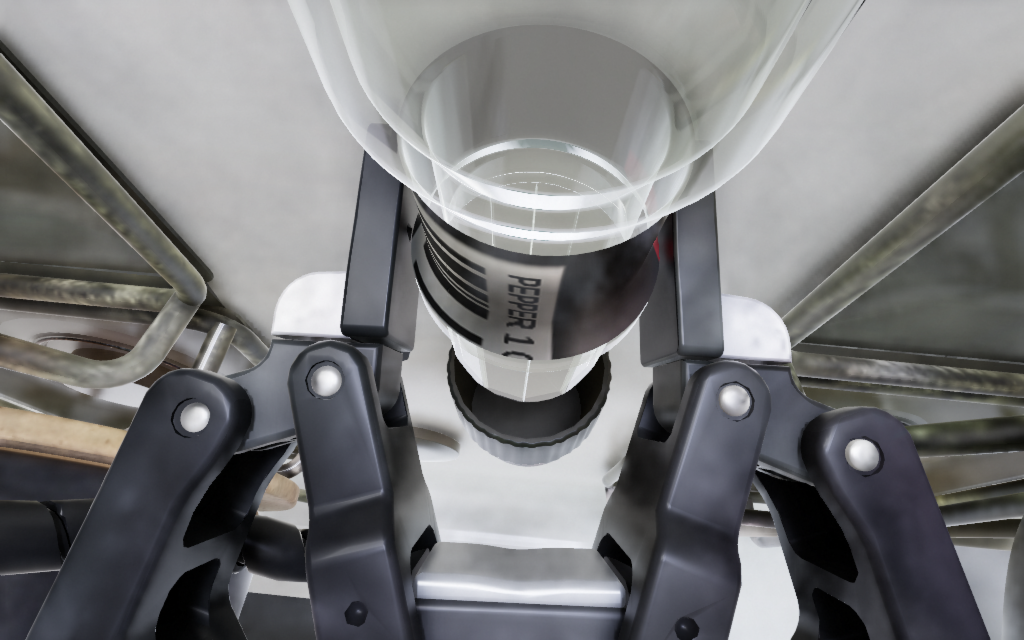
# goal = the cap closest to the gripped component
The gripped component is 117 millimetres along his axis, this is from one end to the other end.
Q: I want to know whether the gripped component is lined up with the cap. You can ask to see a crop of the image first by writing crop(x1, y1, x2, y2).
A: crop(250, 0, 880, 630)
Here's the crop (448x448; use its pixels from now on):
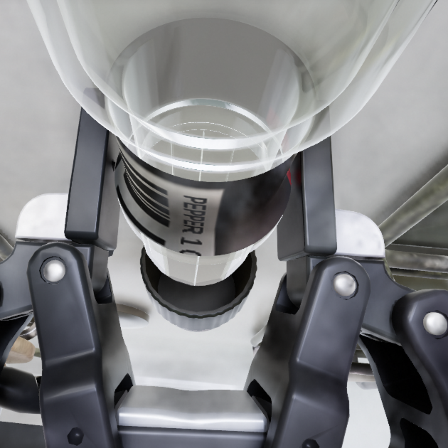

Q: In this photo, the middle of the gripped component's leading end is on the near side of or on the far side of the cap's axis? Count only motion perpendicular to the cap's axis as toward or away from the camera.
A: far side

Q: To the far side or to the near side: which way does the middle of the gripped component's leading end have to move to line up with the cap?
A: near side

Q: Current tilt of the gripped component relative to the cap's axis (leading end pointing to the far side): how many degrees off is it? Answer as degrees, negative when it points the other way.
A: 5.7

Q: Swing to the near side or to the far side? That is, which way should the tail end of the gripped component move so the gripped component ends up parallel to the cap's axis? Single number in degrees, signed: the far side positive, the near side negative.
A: 5.7

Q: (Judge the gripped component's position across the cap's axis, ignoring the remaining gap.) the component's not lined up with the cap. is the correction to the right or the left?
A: to the right

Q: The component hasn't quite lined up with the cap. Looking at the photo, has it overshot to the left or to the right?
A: It has overshot to the left.

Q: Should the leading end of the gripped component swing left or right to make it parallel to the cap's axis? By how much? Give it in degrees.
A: 1.3° right

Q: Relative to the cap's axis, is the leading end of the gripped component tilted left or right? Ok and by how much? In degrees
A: 1.3° left
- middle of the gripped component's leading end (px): x=196, y=235
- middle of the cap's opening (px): x=198, y=258
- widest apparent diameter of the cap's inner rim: 106 px
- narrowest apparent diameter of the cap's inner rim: 97 px
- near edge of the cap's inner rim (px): x=196, y=312
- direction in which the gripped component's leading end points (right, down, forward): [-0.01, 0.39, 0.92]
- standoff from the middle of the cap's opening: 7 mm
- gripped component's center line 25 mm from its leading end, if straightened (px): x=198, y=196
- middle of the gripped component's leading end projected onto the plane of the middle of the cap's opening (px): x=196, y=244
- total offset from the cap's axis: 6 mm
